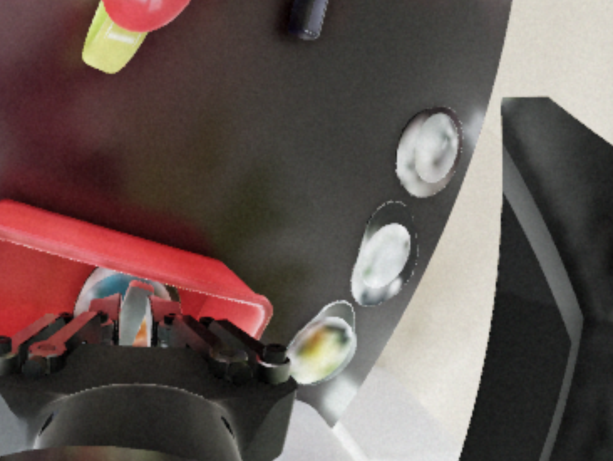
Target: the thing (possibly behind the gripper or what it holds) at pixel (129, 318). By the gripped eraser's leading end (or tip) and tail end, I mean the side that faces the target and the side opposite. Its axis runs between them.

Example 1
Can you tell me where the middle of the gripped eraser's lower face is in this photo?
(131, 311)

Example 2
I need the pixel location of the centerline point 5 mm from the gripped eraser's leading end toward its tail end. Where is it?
(131, 315)

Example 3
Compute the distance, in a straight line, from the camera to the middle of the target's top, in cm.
26.4 cm

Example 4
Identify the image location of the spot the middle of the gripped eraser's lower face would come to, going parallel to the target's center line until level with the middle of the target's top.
(126, 297)

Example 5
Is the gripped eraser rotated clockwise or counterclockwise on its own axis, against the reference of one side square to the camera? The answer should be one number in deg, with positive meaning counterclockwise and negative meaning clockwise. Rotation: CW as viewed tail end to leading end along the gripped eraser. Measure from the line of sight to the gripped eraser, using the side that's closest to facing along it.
-16.8

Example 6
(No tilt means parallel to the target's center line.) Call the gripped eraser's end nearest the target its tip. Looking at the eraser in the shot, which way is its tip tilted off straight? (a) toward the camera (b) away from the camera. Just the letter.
b

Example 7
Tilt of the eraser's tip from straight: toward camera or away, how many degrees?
Away, 9.2°

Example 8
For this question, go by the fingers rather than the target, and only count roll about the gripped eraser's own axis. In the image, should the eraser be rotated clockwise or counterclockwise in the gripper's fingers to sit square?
counterclockwise

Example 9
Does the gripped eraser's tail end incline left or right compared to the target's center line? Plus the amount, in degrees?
Left, 10.3 degrees

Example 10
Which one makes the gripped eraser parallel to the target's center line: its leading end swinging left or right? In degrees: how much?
Left, 10.3 degrees

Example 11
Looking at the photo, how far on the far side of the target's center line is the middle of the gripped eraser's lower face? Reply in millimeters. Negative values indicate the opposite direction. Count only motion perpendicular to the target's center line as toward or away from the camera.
-14.0
